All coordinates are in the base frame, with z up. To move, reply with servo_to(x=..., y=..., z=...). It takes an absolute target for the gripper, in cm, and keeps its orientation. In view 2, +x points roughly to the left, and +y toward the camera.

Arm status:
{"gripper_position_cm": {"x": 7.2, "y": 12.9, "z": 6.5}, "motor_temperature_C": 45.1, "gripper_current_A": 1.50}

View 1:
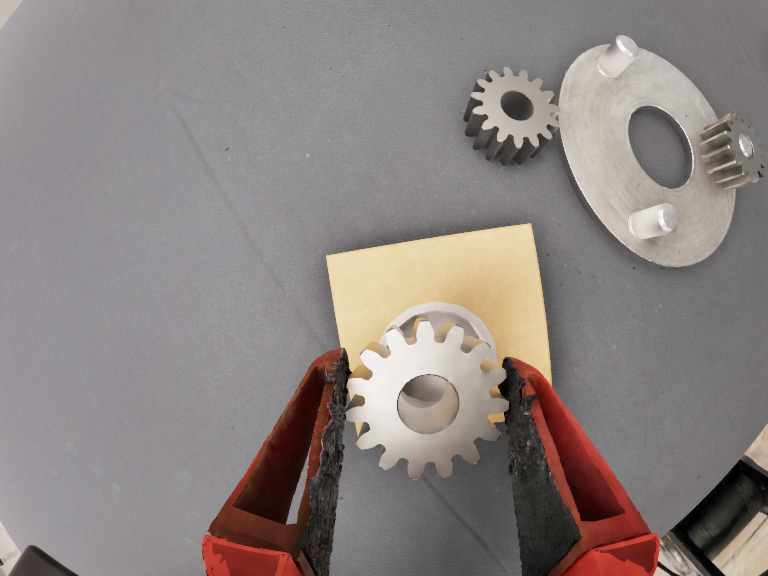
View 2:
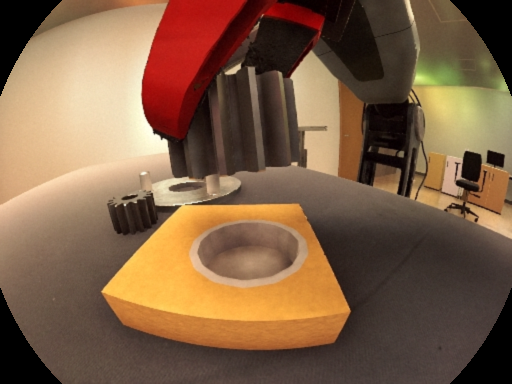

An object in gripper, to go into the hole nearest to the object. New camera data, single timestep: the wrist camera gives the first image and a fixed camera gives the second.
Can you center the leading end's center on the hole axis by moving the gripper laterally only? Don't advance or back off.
servo_to(x=7.0, y=12.2, z=6.5)
